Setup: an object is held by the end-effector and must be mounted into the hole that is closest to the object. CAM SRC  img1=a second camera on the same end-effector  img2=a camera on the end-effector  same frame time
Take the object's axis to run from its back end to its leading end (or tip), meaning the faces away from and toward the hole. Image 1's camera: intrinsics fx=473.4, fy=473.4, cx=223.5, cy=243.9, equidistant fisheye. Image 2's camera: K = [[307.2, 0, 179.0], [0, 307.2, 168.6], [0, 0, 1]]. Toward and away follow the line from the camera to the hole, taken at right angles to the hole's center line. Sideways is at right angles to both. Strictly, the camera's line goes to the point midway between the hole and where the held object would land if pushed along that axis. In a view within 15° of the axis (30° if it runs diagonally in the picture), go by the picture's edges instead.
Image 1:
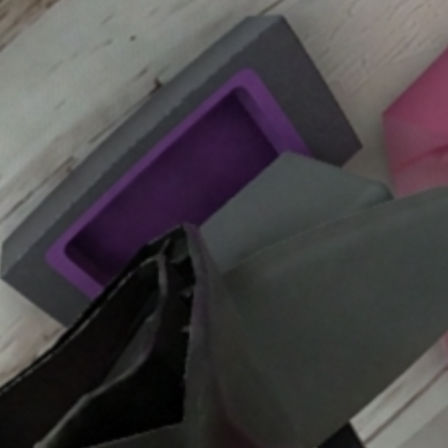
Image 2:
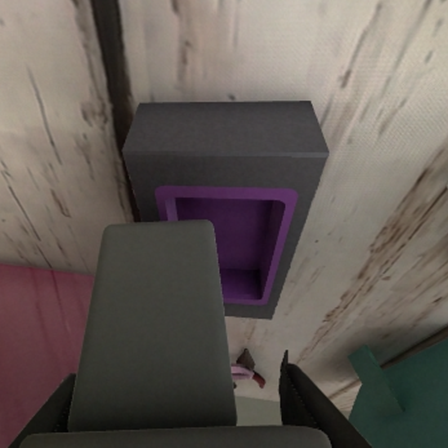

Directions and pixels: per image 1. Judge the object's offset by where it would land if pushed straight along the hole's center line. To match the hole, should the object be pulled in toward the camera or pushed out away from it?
Pulled in
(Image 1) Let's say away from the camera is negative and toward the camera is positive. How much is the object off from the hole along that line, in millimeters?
-21.6 mm
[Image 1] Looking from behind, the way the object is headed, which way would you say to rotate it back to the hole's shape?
Counterclockwise.
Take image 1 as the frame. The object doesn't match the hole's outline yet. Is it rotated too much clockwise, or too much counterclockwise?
It's rotated too much clockwise.
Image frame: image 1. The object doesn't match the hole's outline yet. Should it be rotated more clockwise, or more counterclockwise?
It should be rotated more counterclockwise.
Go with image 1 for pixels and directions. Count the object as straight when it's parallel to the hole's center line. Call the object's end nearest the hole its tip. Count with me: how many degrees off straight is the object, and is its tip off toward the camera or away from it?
7.4 degrees, away from the camera.
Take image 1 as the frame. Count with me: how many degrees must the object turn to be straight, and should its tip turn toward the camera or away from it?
7.4 degrees, toward the camera.
